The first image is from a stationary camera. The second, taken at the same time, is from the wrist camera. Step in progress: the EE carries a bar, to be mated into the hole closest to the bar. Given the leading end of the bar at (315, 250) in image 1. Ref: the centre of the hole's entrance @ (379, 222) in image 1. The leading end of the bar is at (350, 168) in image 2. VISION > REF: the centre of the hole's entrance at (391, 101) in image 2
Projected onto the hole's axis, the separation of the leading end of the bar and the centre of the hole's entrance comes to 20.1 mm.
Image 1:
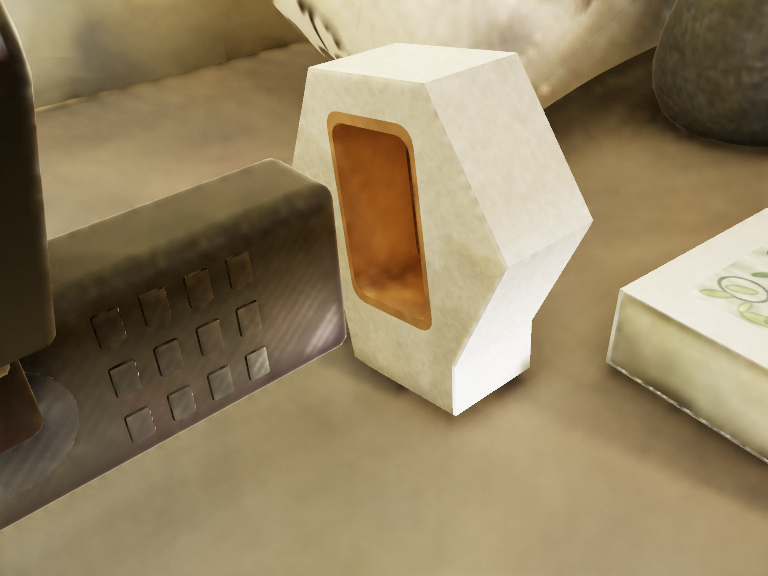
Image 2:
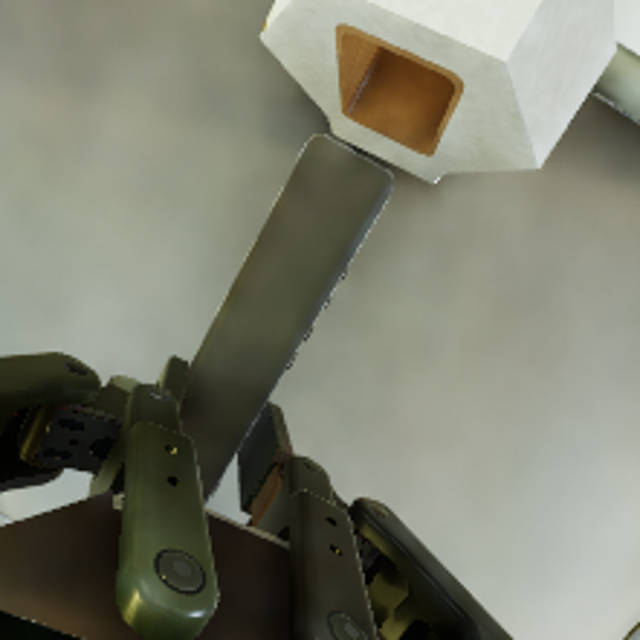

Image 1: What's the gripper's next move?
Twist the bar 8 degrees anticlockwise, as seen from its tail end. Then guide it straight in.

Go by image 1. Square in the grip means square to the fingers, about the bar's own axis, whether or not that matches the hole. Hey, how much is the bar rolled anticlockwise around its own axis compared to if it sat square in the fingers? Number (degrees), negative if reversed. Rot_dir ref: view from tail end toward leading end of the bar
+12
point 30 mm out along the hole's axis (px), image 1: (284, 264)
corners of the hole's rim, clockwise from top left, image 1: (329, 120), (407, 137), (427, 324), (356, 290)
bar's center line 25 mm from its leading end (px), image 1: (228, 289)
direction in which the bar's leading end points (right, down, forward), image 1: [0.77, -0.40, 0.50]
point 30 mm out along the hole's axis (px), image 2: (336, 201)
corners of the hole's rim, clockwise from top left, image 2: (340, 27), (459, 81), (427, 154), (345, 114)
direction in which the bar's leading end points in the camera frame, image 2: [0.47, -0.83, -0.29]
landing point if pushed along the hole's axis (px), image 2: (387, 100)
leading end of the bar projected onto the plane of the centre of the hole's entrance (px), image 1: (376, 223)
